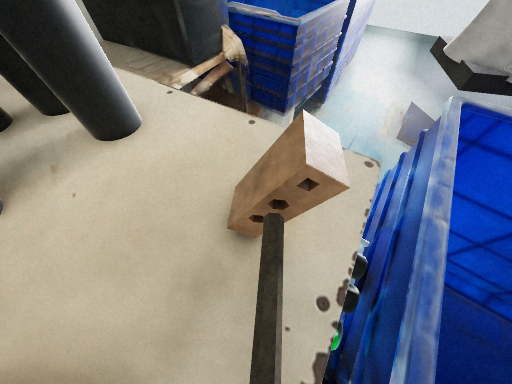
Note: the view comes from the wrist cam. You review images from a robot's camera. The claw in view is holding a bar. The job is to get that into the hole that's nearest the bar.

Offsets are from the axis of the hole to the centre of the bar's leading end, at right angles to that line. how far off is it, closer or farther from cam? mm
closer, 8 mm

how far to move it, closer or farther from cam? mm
farther, 8 mm

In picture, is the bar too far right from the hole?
No

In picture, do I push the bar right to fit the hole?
Yes

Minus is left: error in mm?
-2 mm
